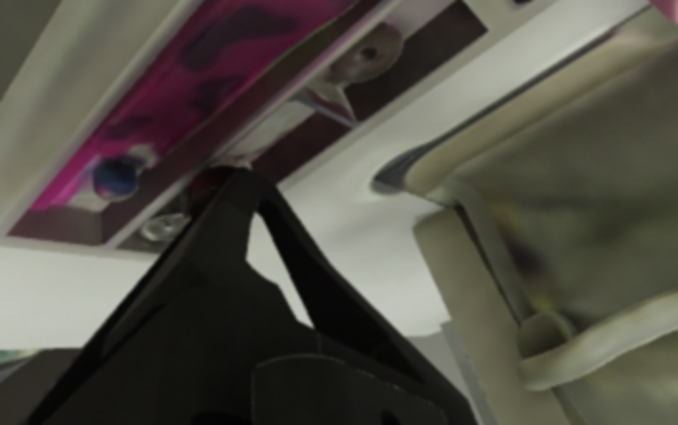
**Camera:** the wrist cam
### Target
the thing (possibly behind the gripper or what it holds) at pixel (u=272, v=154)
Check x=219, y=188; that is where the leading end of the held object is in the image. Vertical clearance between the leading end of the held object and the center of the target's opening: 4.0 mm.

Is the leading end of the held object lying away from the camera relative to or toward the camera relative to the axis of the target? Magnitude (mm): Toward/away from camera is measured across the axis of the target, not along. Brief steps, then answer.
Leading end at x=219, y=188, target at x=272, y=154
Gap along the axis ≈ 4.0 mm
Pushed straight in, it lands at x=217, y=178
Its miss has a component of 9.4 px away from the camera
Scale that way ≈ 1.66 px/mm
Offset = 9.4 / 1.66 = 5.7 mm
=> Away, 5.7 mm

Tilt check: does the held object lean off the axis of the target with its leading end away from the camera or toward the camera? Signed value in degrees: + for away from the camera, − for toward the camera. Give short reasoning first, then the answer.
Leading end at x=219, y=188
10 mm back along its center line: x=224, y=212
If it were straight, that would be at x=224, y=216
The difference has a component of 3.2 px toward the camera
At about 1.5 px/mm, that's 3.2 / 1.5 = 2.1 mm
Its tail end leans asin(2.1 / 10) = 12° that way, so its leading end points away from the camera
=> 12
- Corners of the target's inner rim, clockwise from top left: x=194, y=180, x=291, y=97, x=353, y=128, x=258, y=197
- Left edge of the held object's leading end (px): x=188, y=197
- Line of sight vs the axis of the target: 57°
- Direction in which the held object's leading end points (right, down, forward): [-0.21, -0.66, 0.72]
